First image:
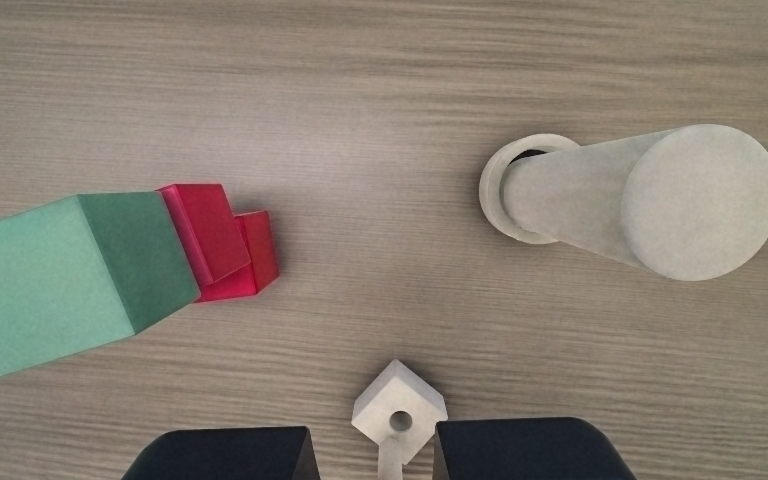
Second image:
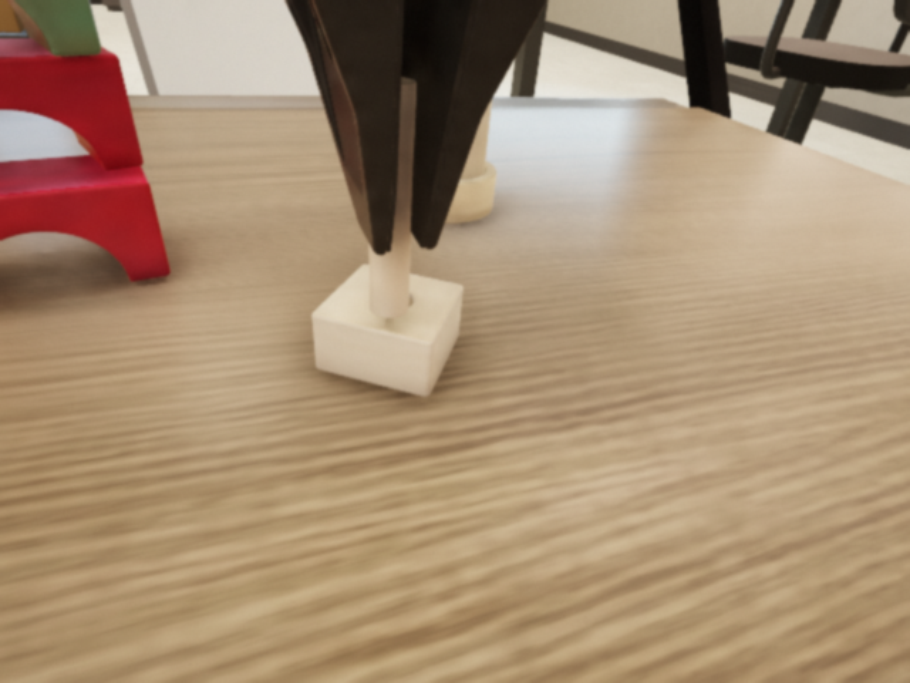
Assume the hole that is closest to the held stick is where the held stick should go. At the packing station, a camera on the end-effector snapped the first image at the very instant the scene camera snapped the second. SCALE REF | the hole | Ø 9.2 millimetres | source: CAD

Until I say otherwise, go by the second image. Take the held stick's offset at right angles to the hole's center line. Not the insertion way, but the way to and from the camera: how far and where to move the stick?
10 mm farther from the camera
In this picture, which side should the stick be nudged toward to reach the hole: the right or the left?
It should be nudged toward the right.
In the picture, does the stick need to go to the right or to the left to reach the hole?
It needs to go to the right.
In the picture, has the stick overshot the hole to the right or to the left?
It has overshot to the left.
